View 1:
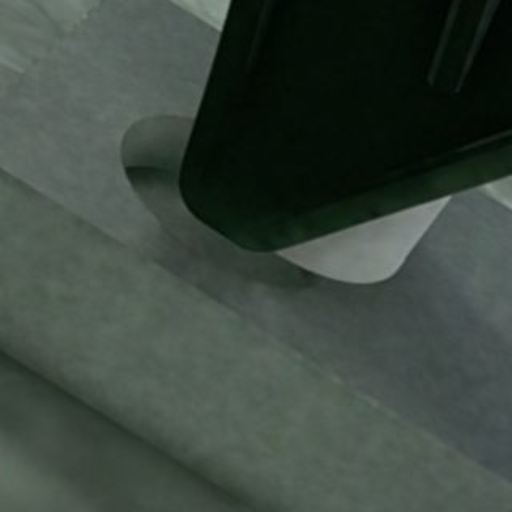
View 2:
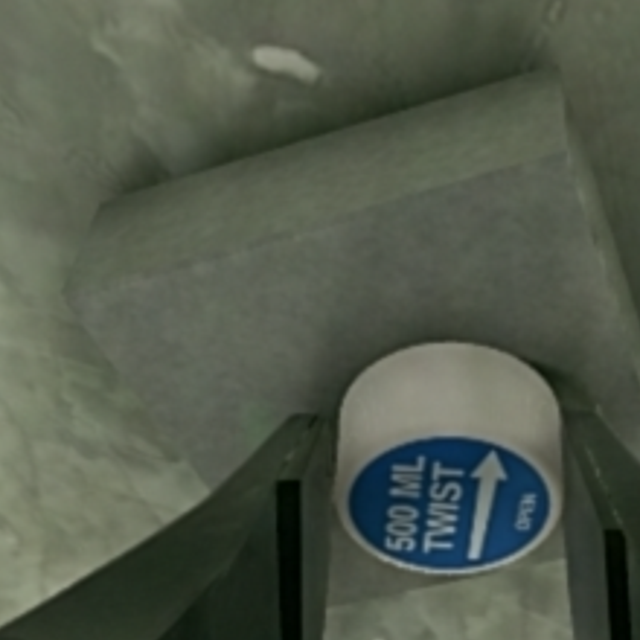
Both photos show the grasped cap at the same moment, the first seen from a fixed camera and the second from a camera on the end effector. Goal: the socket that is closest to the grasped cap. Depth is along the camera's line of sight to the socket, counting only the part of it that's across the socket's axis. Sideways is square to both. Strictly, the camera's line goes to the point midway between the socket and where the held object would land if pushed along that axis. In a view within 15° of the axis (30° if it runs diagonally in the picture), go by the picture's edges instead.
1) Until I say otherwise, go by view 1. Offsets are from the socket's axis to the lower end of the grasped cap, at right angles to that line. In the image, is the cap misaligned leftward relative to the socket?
No

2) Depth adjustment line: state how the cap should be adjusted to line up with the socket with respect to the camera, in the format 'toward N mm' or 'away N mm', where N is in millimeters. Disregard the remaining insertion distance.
toward 4.7 mm

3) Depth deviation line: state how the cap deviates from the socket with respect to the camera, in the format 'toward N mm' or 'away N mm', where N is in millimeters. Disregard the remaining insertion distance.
away 4.7 mm
